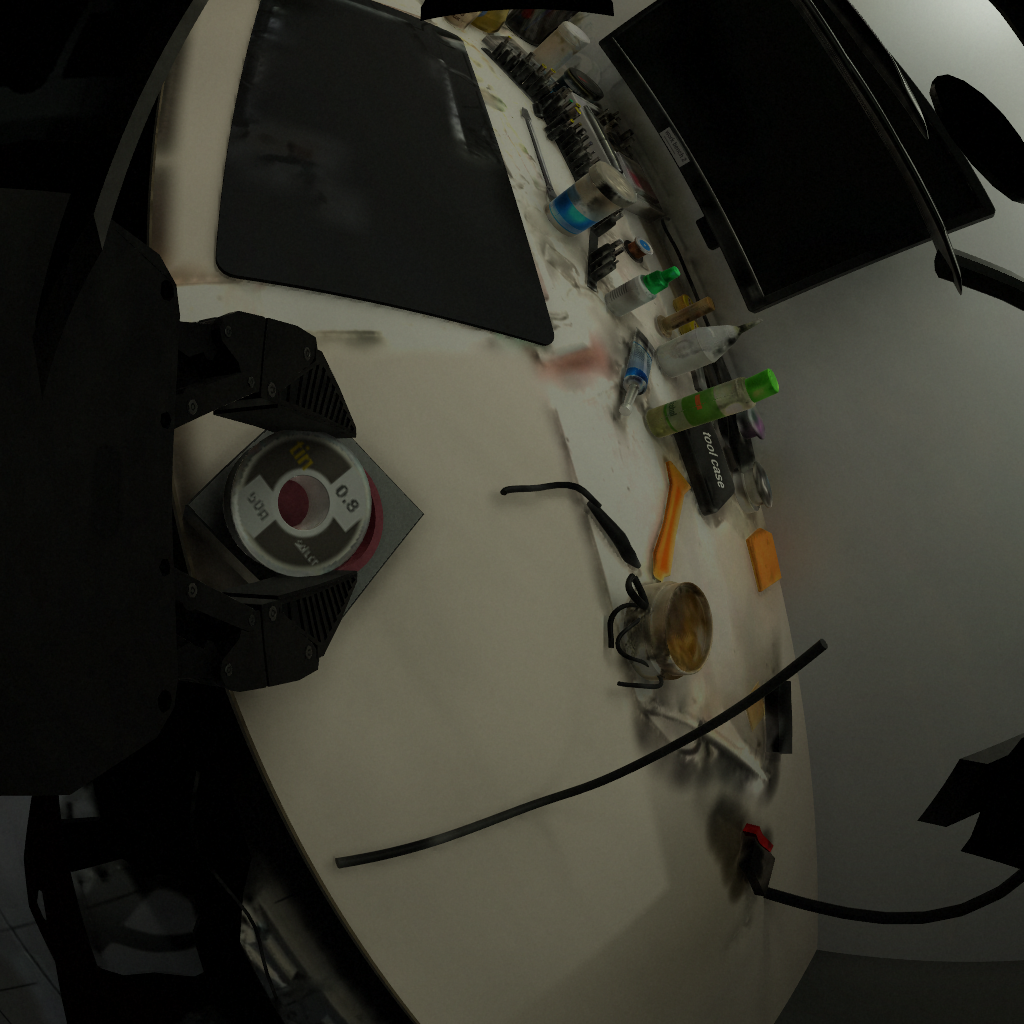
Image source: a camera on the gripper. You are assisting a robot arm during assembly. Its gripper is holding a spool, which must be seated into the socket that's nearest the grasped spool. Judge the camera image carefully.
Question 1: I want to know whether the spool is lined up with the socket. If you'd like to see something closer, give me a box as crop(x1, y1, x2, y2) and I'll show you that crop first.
crop(110, 380, 420, 690)
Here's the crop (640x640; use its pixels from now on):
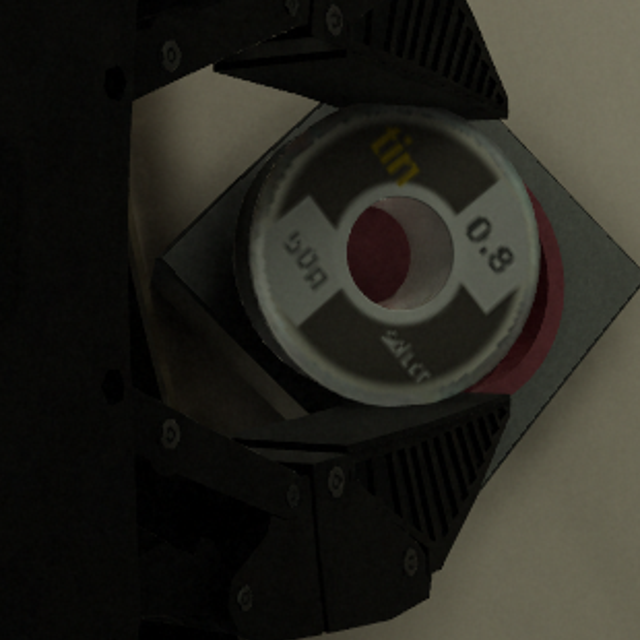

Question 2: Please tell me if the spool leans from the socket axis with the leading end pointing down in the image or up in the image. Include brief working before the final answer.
Leading end at [363, 255]
30 mm back along its center line: [400, 256]
If it were straight, that would be at [402, 217]
The difference has a component of 37.5 px down in the image
At about 5.22 px/mm, that's 37.5 / 5.22 = 7.2 mm
Its rear end leans asin(7.2 / 30) = 14° that way, so its leading end points up in the image
Answer: up

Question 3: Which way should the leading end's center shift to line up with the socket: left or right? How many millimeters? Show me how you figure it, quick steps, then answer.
Leading end at [363, 255], socket at [432, 270]
Gap along the axis ≈ 10.4 mm
Pushed straight in, it lands at [352, 266]
Its miss has a component of 80.7 px left
Scale that way ≈ 4.27 px/mm
Offset = 80.7 / 4.27 = 18.9 mm
Answer: right, 18.9 mm

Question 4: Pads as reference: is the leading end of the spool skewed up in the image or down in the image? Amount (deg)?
up, 2 degrees
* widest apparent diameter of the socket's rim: 256 px
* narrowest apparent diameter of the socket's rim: 230 px
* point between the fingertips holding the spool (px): [453, 257]
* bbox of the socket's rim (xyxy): [309, 147, 547, 398]
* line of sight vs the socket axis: 22 degrees
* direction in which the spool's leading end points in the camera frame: [-0.63, -0.02, 0.78]
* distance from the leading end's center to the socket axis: 19.1 mm
